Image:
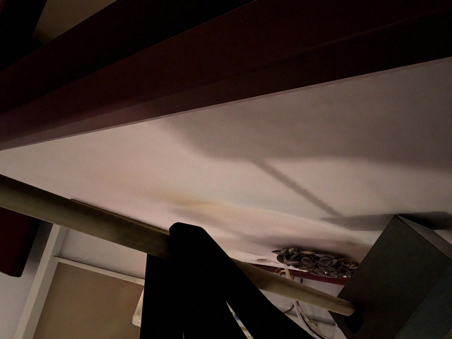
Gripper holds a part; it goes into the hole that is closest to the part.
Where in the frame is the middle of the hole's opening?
(353, 320)
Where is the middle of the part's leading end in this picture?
(349, 309)
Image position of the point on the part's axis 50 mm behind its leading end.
(308, 295)
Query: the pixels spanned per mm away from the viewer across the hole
1.4
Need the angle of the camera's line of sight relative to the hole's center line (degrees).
42°
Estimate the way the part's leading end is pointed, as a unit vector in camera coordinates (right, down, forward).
[0.60, 0.38, 0.70]
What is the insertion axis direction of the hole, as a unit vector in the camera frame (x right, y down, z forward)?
[0.85, 0.32, 0.42]
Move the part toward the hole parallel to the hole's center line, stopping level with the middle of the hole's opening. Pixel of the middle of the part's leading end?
(351, 309)
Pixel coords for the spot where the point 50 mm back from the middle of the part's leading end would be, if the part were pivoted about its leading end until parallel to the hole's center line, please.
(278, 292)
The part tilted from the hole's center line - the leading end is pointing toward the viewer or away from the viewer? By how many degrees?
away, 21°
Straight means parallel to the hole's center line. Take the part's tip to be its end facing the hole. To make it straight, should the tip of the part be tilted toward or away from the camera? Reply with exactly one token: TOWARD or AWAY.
TOWARD
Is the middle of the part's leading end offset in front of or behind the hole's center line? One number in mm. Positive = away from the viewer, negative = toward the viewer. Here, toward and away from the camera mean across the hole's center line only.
2
